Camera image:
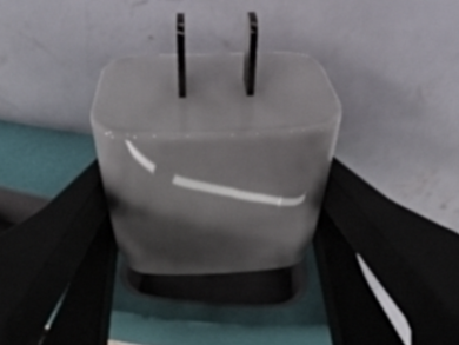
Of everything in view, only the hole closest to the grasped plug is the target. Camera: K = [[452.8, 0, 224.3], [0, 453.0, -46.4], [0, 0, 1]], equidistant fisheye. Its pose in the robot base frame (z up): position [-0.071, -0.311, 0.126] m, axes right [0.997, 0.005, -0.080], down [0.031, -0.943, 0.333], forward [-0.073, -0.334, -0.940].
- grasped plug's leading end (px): (213,233)
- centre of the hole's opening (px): (215,260)
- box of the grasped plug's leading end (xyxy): [119, 190, 313, 276]
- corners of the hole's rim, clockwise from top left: (141,215), (297,224), (301,305), (121,291)
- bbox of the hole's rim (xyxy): [121, 215, 301, 305]
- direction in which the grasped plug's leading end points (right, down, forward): [-0.02, 0.95, 0.32]
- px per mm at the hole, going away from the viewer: 2.7
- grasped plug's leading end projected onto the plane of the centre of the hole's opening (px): (214,267)
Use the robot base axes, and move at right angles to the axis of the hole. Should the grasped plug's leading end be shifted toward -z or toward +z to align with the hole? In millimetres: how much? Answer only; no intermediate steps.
-z, 2.6 mm
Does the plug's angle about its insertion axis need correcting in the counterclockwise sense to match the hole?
No.
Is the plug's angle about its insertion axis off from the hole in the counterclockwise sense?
Yes.
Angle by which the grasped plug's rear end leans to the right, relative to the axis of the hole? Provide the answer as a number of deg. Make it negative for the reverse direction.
+1
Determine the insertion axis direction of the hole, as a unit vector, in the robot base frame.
[0.00, -1.00, 0.00]
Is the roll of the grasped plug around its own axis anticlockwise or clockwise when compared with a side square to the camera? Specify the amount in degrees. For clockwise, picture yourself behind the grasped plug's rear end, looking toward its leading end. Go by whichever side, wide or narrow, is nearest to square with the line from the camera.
anticlockwise, 4°
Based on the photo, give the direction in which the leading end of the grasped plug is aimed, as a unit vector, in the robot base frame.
[-0.02, -1.00, 0.01]
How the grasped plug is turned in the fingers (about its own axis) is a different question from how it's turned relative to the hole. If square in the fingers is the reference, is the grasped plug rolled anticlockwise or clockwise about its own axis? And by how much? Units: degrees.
anticlockwise, 2°
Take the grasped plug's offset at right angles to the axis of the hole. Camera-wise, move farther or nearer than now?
Farther
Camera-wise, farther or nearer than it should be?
Nearer
